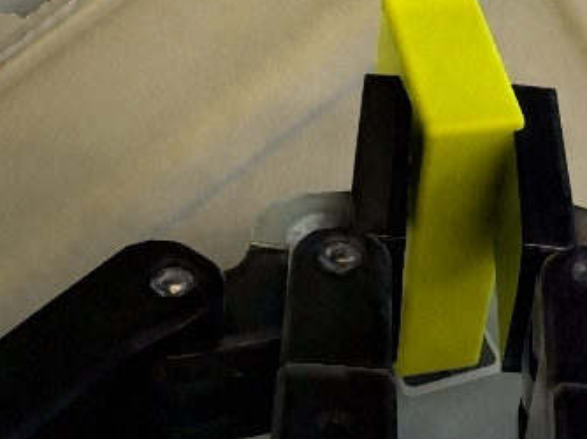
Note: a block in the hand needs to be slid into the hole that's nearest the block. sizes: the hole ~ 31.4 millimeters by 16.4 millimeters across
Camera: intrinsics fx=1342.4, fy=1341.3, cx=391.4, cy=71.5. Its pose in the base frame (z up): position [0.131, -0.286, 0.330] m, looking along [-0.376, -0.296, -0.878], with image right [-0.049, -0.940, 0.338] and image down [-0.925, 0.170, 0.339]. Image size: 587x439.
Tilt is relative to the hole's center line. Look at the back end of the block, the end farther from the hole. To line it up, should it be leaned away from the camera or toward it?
Away

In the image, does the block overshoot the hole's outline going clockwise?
Yes.

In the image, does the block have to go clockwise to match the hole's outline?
No.

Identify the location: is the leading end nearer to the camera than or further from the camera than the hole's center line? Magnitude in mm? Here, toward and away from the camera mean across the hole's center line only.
nearer, 1.5 mm

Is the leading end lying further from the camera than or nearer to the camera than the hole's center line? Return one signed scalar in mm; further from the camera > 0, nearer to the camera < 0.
-1.5

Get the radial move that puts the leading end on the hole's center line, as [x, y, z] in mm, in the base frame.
[0.5, -0.7, -1.3]

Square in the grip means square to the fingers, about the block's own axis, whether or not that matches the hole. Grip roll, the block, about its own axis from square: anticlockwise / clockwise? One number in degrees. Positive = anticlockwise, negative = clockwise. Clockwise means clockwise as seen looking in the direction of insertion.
15

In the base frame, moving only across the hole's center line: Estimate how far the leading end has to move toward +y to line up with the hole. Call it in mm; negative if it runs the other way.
-0.7

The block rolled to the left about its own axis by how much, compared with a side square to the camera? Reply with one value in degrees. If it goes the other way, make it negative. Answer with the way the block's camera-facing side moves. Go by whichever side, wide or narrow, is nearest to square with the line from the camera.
-19
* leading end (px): [417, 302]
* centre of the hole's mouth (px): [417, 304]
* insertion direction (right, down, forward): [-0.07, 0.76, 0.65]
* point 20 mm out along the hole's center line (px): [427, 225]
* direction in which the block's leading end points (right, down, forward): [-0.07, 0.72, 0.69]
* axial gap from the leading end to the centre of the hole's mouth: 2.3 mm
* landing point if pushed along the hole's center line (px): [416, 311]
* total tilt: 3°
